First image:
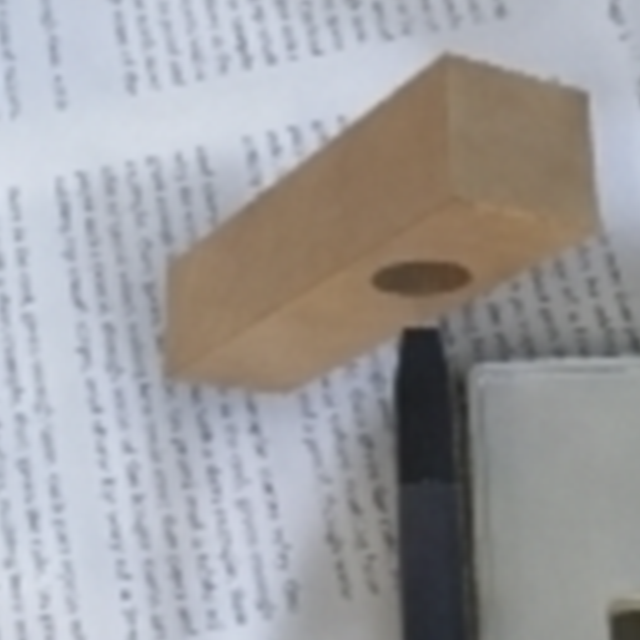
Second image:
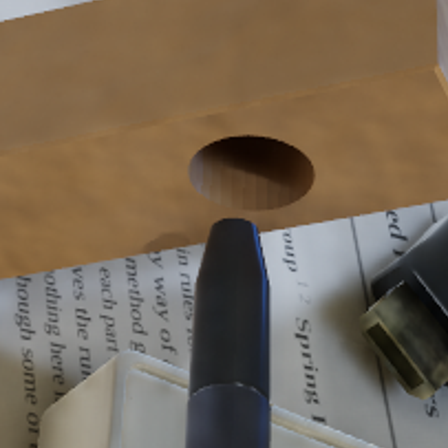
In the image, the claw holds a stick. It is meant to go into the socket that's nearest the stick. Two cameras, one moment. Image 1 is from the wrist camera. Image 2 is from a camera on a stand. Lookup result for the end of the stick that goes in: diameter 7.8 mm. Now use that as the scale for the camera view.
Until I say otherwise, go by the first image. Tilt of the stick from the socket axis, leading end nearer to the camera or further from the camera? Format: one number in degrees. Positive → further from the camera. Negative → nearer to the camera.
0
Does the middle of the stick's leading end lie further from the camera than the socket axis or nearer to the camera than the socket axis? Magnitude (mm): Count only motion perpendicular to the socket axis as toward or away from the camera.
2 mm further
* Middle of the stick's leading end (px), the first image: [419, 324]
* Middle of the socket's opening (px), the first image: [421, 279]
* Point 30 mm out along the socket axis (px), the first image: [430, 509]
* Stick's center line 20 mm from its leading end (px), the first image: [427, 476]
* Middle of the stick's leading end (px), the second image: [234, 224]
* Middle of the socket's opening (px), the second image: [251, 174]
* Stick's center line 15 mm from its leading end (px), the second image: [230, 347]
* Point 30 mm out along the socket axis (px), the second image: [241, 423]
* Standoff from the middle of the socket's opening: 6 mm
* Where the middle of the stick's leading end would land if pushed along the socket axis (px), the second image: [236, 181]
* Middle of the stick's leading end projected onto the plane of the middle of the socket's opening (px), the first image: [418, 284]
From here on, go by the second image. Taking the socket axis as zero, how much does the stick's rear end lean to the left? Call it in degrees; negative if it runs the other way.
-1
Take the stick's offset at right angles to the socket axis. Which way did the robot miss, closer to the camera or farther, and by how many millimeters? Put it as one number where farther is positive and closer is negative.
+1 mm
